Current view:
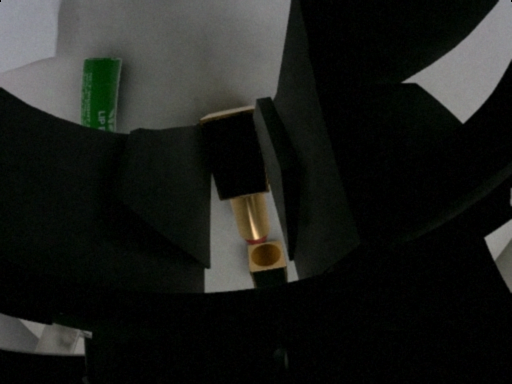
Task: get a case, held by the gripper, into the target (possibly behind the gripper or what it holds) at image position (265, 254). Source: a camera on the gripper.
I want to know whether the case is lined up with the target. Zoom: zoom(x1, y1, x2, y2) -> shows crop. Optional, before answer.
zoom(140, 70, 380, 310)
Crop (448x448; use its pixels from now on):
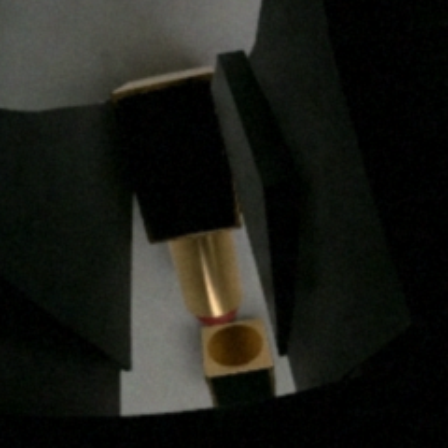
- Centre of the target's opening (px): (234, 344)
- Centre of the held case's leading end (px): (217, 313)
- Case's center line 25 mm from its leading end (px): (200, 239)
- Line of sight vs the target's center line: 41.5°
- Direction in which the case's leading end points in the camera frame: [0.18, 0.89, 0.43]
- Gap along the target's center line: 23 mm
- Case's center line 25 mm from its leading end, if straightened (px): (202, 244)
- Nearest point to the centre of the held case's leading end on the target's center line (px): (225, 296)
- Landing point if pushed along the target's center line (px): (227, 360)

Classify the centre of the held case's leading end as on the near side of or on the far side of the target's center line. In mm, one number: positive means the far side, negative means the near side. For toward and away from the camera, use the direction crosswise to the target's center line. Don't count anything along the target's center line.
-6

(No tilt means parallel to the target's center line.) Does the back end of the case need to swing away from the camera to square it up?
No

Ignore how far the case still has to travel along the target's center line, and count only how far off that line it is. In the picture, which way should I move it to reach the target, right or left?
right

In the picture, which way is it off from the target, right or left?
left
